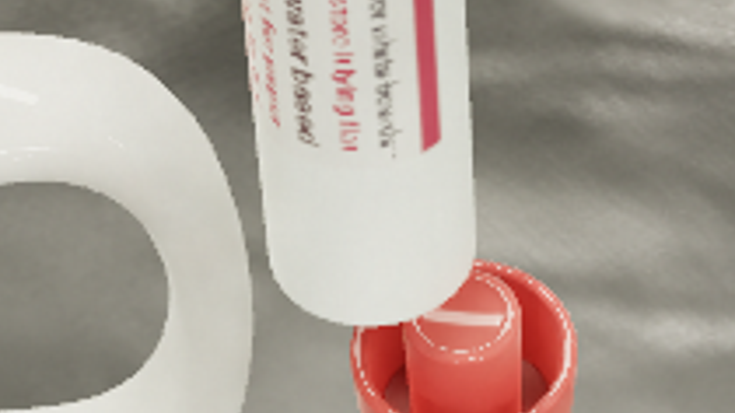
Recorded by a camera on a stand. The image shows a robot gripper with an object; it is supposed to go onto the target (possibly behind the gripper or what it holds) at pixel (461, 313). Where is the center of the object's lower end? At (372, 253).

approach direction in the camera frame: [0.03, 0.60, 0.80]
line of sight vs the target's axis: 36 deg
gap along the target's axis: 1 mm
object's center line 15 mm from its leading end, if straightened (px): (364, 139)
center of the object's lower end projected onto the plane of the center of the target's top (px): (373, 262)

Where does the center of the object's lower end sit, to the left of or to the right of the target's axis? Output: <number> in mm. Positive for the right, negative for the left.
-7

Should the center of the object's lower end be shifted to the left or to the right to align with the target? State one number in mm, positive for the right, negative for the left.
7

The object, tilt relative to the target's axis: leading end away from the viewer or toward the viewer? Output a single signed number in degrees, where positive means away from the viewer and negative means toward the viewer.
-5

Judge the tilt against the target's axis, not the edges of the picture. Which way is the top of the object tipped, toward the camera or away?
away

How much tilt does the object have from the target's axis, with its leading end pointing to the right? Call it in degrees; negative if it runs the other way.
0

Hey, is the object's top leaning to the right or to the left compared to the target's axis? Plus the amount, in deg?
0 deg

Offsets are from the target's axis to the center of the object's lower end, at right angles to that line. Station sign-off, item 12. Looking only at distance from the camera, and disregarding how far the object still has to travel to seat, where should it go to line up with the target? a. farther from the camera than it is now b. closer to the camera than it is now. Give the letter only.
b

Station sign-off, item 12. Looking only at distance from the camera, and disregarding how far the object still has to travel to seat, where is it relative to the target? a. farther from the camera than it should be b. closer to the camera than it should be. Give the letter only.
a
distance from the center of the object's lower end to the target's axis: 9 mm
